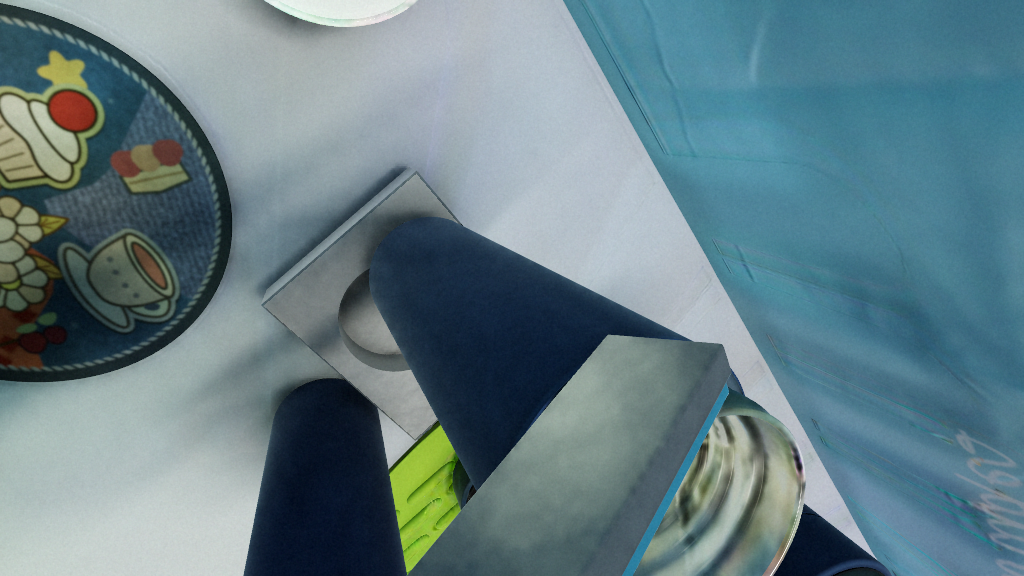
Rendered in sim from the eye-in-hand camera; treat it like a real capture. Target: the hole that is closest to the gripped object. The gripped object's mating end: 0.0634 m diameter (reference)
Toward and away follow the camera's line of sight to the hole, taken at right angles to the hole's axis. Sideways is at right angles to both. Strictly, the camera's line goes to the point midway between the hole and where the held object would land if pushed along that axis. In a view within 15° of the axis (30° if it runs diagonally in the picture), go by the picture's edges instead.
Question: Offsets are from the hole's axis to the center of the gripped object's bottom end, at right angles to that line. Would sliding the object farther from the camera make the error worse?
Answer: No
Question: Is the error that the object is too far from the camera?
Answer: No
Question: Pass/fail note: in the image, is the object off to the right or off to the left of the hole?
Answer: Off to the right
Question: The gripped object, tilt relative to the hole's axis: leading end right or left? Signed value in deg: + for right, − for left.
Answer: -4
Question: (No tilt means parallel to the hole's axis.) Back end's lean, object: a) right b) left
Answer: a
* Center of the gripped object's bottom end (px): [429, 275]
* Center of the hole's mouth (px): [399, 317]
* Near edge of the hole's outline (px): [372, 266]
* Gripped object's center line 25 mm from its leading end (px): [441, 287]
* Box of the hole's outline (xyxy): [338, 260, 456, 371]
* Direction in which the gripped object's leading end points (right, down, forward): [-0.38, -0.25, 0.89]
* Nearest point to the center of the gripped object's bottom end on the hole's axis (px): [403, 327]
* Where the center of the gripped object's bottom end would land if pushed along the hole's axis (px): [424, 268]
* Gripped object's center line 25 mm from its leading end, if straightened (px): [437, 287]
